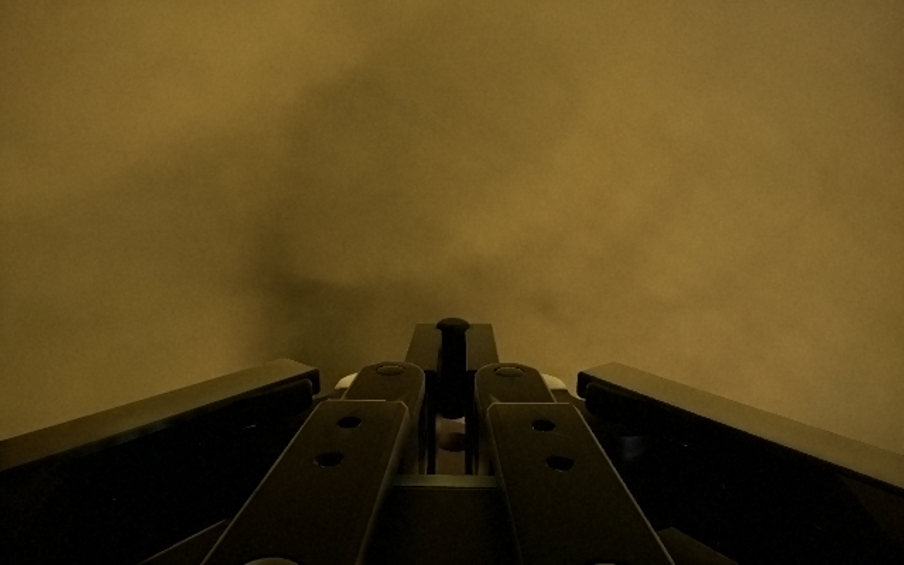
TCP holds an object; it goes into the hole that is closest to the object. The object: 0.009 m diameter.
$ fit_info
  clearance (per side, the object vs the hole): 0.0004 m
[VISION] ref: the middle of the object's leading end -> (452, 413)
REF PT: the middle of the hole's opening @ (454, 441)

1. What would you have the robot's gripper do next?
Move the object 0.6 mm to the right and 3.4 mm further from the camera. Then push it straight in.
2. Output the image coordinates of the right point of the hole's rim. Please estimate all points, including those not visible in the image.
(473, 441)
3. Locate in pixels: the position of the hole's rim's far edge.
(454, 432)
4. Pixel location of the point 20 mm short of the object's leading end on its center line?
(453, 339)
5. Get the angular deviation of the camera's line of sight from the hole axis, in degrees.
60.2°
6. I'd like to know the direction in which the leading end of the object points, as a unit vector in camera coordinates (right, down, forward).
[-0.01, 0.97, 0.25]
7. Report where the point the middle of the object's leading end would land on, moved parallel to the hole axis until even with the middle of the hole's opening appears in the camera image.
(452, 448)
